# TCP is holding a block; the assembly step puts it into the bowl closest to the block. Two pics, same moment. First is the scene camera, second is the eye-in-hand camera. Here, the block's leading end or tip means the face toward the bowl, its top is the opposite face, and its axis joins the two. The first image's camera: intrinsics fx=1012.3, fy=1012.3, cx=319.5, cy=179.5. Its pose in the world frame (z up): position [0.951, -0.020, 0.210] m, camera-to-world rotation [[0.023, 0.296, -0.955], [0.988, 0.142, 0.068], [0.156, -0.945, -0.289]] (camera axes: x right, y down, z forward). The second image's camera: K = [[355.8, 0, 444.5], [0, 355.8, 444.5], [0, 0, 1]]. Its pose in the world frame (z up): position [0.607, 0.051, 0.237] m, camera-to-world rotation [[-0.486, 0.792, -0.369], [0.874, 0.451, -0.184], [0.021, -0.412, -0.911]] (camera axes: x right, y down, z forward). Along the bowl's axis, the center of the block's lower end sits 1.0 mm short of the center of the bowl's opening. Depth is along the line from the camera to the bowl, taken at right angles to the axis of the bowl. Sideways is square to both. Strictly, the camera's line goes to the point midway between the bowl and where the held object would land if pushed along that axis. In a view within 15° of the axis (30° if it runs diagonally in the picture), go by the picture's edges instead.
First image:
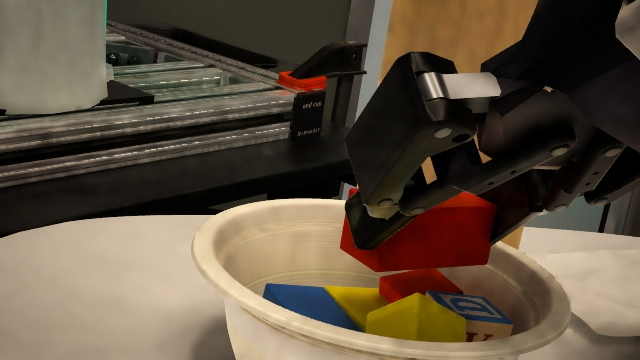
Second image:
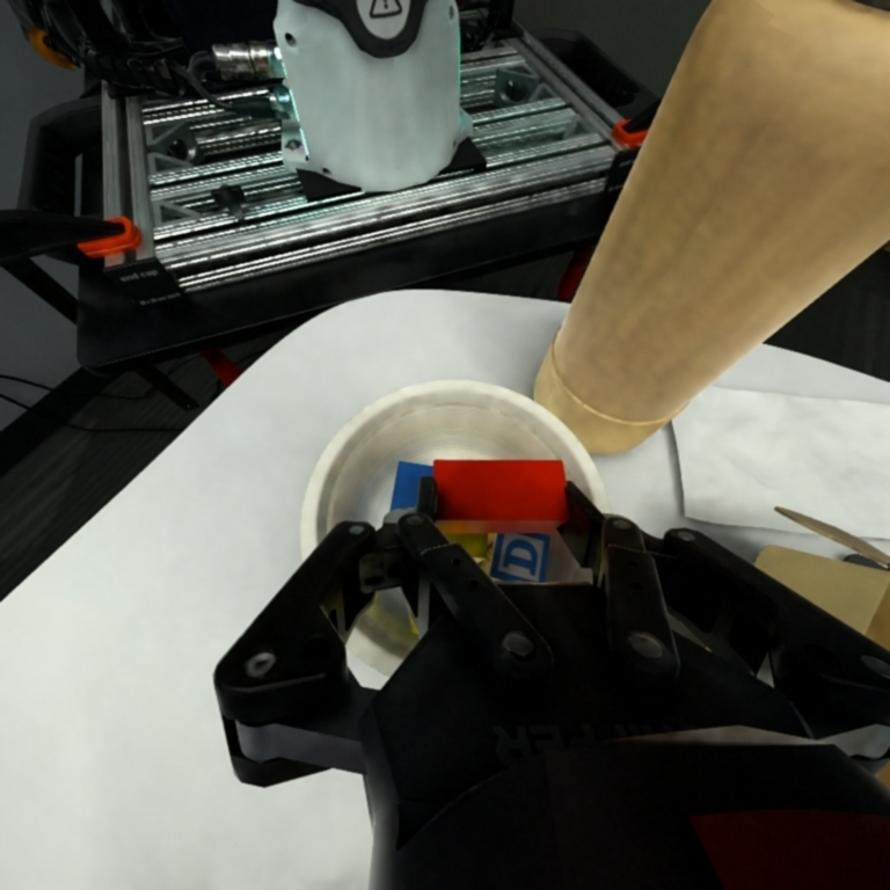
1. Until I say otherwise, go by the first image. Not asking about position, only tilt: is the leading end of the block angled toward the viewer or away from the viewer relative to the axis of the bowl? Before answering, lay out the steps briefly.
If it were straight, the block would be seen about 70° from end-on
It's seen about 72° from end-on
Its top leans 72 - 70 = 2° away from the viewer, so its leading end points toward the viewer
Answer: toward

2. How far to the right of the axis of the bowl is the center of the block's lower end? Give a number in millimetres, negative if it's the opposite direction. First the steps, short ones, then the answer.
Leading end at (414, 257), bowl at (382, 262)
Gap along the axis ≈ 1.0 mm
Pushed straight in, it lands at (413, 259)
Its miss has a component of 30.4 px to the right
Scale that way ≈ 2.4 px/mm
Offset = 30.4 / 2.4 = 12.7 mm
Answer: 12.7

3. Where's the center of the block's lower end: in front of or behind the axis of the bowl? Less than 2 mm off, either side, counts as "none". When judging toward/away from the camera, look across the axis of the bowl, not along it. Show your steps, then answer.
The first image: leading end at (414, 257), bowl at (382, 262)
The second image: leading end at (491, 505), bowl at (457, 508)
Let g be the gap along the axis, d the offset away from the first image's camera, and s the offset to the right in the first image
s ≈ 12.6 mm
In the first image it looks 4.9 mm out along the axis: 0.93 g + 0.35 d - 0.01 s = 4.9
In the second image it looks 4.9 mm out along the axis: 0.25 g + 0.87 d - 0.42 s = 4.9
Solving: g = 1.1 mm, d = 11.4 mm
Answer: behind

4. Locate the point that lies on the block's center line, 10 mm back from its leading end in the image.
(418, 234)

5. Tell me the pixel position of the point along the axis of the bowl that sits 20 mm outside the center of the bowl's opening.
(390, 217)

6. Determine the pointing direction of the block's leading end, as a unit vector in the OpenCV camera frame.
[-0.15, 0.95, 0.25]

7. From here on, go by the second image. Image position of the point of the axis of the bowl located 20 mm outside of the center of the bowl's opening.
(460, 497)

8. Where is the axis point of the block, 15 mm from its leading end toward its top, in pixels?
(496, 496)

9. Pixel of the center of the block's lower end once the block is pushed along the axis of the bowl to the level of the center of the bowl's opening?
(491, 506)

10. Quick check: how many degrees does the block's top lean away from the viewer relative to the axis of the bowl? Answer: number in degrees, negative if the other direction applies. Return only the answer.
2

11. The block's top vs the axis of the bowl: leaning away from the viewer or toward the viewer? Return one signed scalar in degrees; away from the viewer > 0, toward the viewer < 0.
2
